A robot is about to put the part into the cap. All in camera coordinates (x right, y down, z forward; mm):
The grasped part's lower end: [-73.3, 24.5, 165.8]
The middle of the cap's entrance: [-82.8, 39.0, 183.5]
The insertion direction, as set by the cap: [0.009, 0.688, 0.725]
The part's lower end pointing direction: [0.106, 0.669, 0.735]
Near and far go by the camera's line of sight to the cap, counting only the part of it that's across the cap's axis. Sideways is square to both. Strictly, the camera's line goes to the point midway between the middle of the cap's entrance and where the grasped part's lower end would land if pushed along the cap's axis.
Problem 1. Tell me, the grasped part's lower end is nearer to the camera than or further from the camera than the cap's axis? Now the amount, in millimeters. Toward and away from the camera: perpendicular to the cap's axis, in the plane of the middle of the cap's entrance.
Nearer, 7.4 mm
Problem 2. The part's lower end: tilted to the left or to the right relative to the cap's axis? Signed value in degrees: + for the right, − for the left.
5
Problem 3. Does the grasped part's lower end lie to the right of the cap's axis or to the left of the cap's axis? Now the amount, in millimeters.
Right, 6.5 mm
